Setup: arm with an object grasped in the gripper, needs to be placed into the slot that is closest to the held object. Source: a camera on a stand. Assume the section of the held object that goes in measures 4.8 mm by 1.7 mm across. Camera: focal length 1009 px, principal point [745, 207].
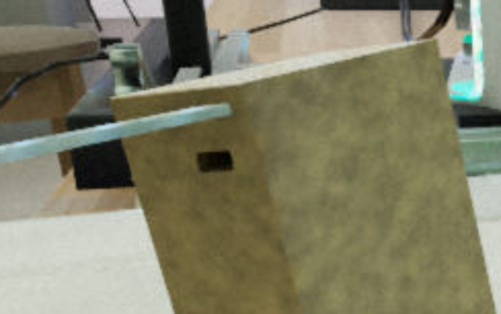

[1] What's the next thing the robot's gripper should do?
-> Move the object 5.7 mm down in the image and 5.8 mm away from the camera. Then push it straight in.
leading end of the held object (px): [218, 109]
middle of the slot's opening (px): [214, 161]
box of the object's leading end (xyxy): [203, 103, 234, 116]
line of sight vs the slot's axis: 49°
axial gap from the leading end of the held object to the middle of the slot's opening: 1.9 mm
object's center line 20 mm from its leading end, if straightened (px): [56, 150]
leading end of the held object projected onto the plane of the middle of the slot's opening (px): [231, 106]
